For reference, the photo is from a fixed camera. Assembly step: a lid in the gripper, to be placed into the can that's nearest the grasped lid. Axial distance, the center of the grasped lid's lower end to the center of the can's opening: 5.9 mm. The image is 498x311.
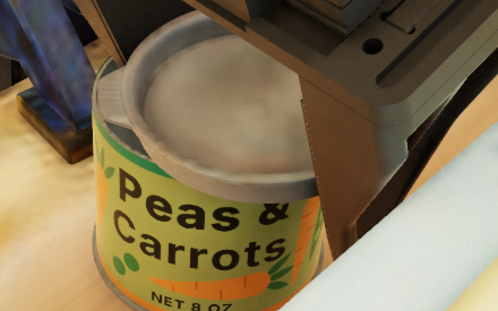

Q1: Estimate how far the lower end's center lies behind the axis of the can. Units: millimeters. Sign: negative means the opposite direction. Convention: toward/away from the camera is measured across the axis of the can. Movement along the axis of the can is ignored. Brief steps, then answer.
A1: Lower end at (259, 113), can at (216, 92)
Gap along the axis ≈ 5.9 mm
Pushed straight in, it lands at (258, 132)
Its miss has a component of 36.4 px toward the viewer
Scale that way ≈ 2.48 px/mm
Offset = 36.4 / 2.48 = 14.7 mm
Answer: -14.7
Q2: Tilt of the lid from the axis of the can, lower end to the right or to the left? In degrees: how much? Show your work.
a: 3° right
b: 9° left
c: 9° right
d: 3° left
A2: Lower end at (259, 113)
10 mm back along its center line: (261, 80)
If it were straight, that would be at (263, 79)
The difference has a component of 2.0 px to the left
At about 4.35 px/mm, that's 2.0 / 4.35 = 0.5 mm
Its top leans asin(0.5 / 10) = 3° that way, so its lower end points to the right
Answer: a
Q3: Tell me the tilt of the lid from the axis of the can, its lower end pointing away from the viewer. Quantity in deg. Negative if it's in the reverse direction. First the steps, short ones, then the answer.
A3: Lower end at (259, 113)
10 mm back along its center line: (261, 80)
If it were straight, that would be at (263, 79)
The difference has a component of 1.6 px toward the viewer
At about 2.54 px/mm, that's 1.6 / 2.54 = 0.6 mm
Its top leans asin(0.6 / 10) = 3° that way, so its lower end points away from the viewer
Answer: 3
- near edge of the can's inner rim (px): (208, 171)
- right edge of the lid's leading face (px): (387, 118)
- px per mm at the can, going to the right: 3.9
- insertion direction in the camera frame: [0.00, 0.79, 0.61]
